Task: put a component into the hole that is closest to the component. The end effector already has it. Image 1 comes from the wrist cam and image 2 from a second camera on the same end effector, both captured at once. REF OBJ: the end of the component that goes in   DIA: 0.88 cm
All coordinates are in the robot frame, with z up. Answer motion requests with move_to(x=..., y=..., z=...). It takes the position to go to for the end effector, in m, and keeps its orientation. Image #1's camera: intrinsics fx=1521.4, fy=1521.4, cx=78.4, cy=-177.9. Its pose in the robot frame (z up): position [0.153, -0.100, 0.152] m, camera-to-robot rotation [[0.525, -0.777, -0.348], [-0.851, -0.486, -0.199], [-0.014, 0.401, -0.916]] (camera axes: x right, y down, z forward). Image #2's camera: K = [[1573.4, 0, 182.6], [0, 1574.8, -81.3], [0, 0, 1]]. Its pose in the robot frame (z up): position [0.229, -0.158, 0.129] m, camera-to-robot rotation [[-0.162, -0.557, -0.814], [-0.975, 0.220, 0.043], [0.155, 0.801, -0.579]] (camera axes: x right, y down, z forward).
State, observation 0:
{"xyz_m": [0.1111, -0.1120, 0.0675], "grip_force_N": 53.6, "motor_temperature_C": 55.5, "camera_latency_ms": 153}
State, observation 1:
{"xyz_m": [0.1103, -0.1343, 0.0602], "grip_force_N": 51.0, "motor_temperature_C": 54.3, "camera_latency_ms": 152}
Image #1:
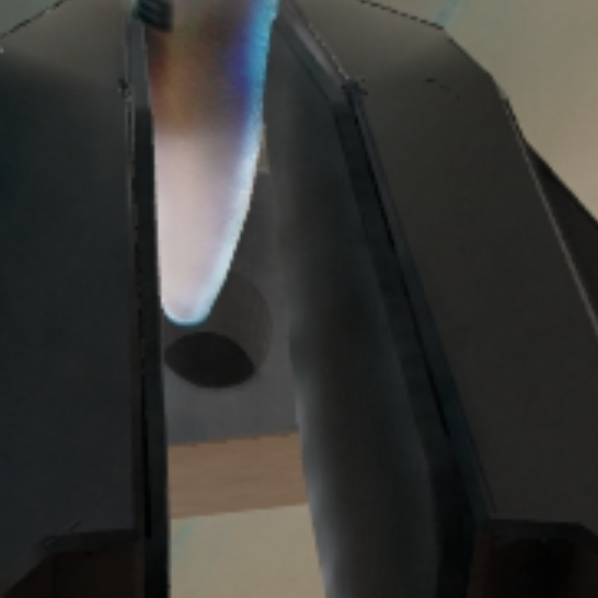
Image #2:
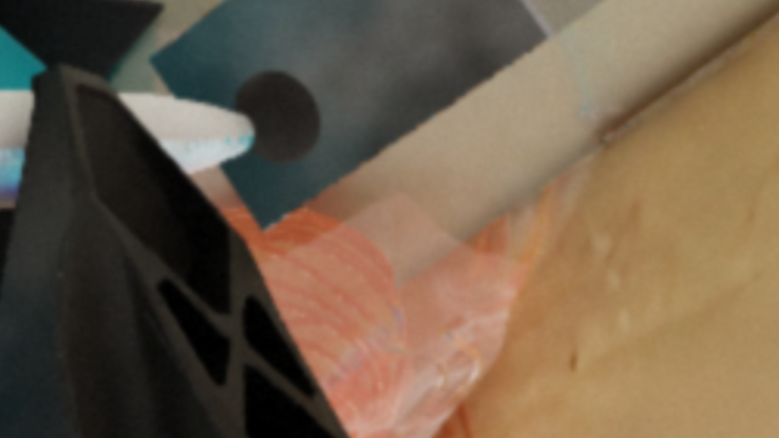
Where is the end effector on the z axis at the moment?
0.0602

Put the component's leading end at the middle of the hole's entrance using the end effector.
move_to(x=0.1087, y=-0.1381, z=0.0585)

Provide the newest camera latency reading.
152 ms
